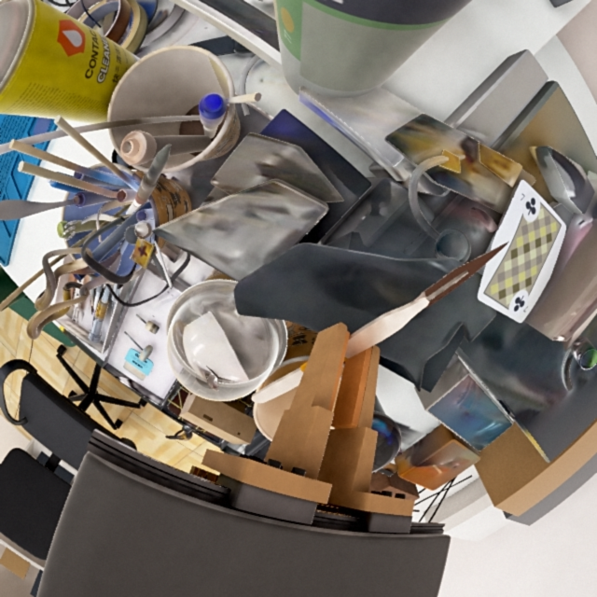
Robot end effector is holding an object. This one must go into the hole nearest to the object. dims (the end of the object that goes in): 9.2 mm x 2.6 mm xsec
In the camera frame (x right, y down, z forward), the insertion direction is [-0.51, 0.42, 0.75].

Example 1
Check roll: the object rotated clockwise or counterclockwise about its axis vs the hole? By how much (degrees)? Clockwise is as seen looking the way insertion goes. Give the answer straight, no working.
Counterclockwise, 3°
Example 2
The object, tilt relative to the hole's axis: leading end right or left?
Left
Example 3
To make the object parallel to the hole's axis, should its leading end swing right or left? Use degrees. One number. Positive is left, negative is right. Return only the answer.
-6
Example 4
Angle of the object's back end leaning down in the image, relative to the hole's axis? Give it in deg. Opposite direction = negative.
-8
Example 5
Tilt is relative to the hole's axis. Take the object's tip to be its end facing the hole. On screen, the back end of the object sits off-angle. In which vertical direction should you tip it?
Down
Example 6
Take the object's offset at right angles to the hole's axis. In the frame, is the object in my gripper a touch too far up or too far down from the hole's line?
up
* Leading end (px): (254, 400)
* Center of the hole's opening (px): (207, 417)
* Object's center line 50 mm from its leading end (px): (305, 371)
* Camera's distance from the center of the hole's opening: 29.6 cm
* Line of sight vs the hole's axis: 15°
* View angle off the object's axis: 33°
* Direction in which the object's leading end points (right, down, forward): [-0.59, 0.51, 0.62]
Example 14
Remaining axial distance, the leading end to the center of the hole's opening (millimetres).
Can't tell exactly when looking along the axis: probably 116 to 146 mm. A side view would help.
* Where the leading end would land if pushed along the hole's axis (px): (206, 416)
